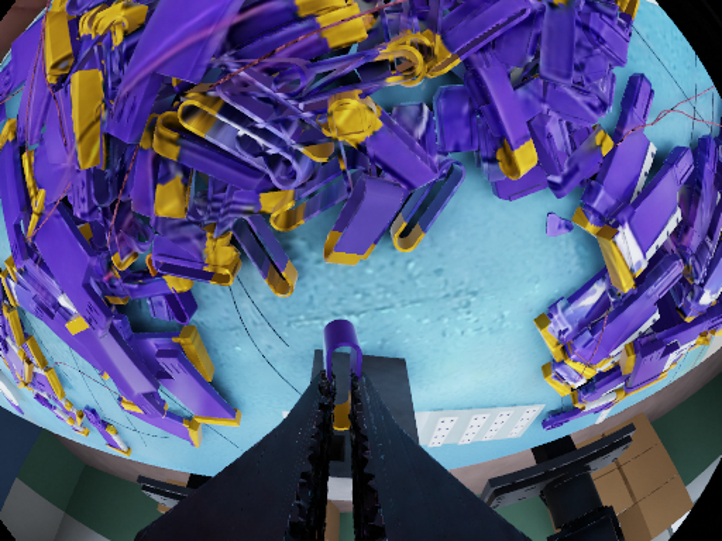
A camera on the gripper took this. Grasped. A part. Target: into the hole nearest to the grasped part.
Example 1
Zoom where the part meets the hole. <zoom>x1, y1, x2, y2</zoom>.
<zoom>220, 300, 400, 480</zoom>
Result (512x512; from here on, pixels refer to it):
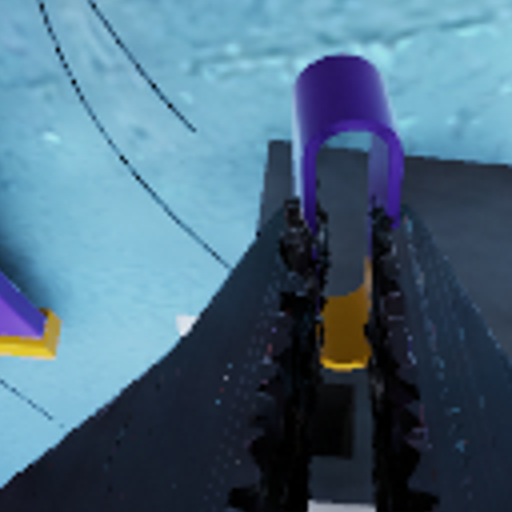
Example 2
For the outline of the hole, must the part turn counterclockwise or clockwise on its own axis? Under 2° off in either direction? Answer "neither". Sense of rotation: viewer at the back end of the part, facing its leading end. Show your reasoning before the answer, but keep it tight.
Across its leading end, its midline runs from [315, 337] to [370, 332]
Matched to the hole, that would run from [315, 334] to [370, 336]
So it's rolled about 9° counterclockwise
=> clockwise
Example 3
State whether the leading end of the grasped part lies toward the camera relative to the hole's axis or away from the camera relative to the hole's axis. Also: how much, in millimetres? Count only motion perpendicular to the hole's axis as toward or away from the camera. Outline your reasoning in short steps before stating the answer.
Leading end at [343, 335], hole at [315, 418]
Gap along the axis ≈ 18.8 mm
Pushed straight in, it lands at [327, 402]
Its miss has a component of 17.7 px away from the camera
Scale that way ≈ 5.96 px/mm
Offset = 17.7 / 5.96 = 3.0 mm
=> away, 3.0 mm
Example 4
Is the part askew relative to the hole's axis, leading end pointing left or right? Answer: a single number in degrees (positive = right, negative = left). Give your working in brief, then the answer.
Leading end at [343, 335]
30 mm back along its center line: [344, 162]
If it were straight, that would be at [379, 179]
The difference has a component of 37.9 px left
At about 9.8 px/mm, that's 37.9 / 9.8 = 3.9 mm
Its back end leans asin(3.9 / 30) = 7° that way, so its leading end points right
=> +7
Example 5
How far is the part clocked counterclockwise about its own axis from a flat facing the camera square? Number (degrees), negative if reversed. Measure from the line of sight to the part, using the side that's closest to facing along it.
+8
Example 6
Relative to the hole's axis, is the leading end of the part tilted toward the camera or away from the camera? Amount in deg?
toward, 3°
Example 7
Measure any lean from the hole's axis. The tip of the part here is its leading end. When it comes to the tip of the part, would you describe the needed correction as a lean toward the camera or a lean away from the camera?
Away
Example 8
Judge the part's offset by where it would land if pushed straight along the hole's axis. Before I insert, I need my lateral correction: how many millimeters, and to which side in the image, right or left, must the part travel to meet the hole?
1.2 mm, left
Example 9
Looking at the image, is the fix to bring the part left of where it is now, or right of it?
The fix is to bring it left.
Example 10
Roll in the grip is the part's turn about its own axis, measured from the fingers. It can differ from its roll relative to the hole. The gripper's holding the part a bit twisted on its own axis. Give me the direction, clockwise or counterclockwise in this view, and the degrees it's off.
Counterclockwise, 9°
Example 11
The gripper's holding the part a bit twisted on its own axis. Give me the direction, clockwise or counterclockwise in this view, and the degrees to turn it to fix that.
Clockwise, 9°
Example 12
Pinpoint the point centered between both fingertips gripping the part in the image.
[346, 238]
